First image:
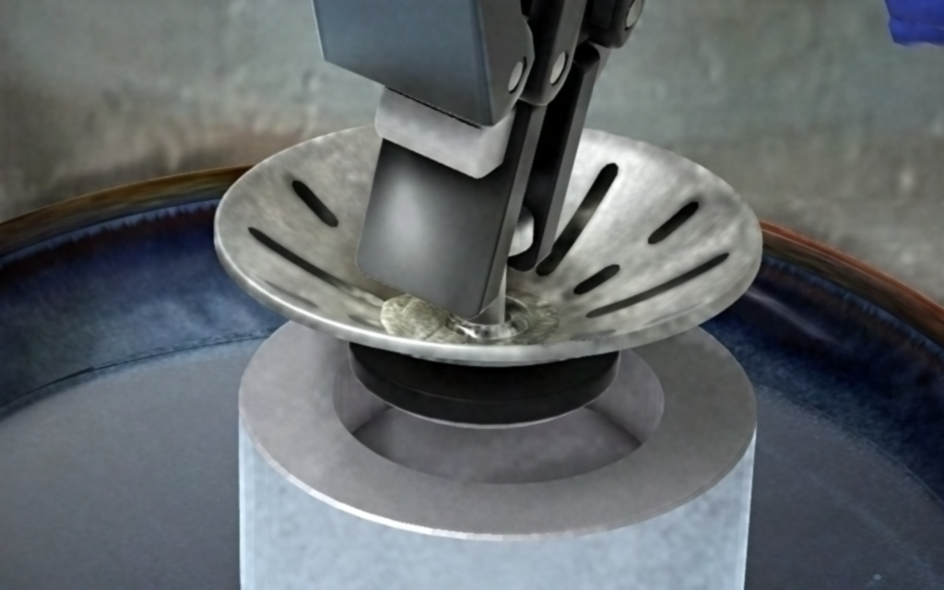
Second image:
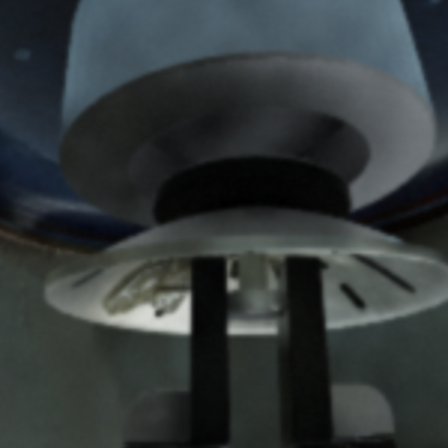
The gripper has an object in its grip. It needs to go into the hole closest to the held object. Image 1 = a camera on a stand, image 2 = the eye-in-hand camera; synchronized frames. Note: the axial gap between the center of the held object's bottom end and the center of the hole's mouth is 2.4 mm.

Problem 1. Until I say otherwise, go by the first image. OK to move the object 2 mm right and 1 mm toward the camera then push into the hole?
No. Swing the object's back end 3° toward the camera, pivoting on its leading end. Then make that move, and slide it straight in.
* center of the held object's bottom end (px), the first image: (483, 377)
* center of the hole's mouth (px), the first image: (498, 394)
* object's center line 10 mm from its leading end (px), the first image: (485, 319)
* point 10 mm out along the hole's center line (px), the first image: (499, 338)
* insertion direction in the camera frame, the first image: [-0.03, 0.87, 0.49]
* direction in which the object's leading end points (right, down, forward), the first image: [-0.03, 0.90, 0.44]
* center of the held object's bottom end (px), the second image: (251, 187)
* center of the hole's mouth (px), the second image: (250, 172)
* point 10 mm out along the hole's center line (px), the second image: (254, 215)
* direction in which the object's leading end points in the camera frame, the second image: [-0.03, -0.93, 0.37]
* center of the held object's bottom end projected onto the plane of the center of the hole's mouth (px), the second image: (250, 177)
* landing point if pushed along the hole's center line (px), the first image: (482, 390)
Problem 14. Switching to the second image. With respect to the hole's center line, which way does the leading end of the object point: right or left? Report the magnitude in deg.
right, 3°
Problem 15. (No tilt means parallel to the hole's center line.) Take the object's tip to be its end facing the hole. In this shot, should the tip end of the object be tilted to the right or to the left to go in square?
It should be tilted to the left.
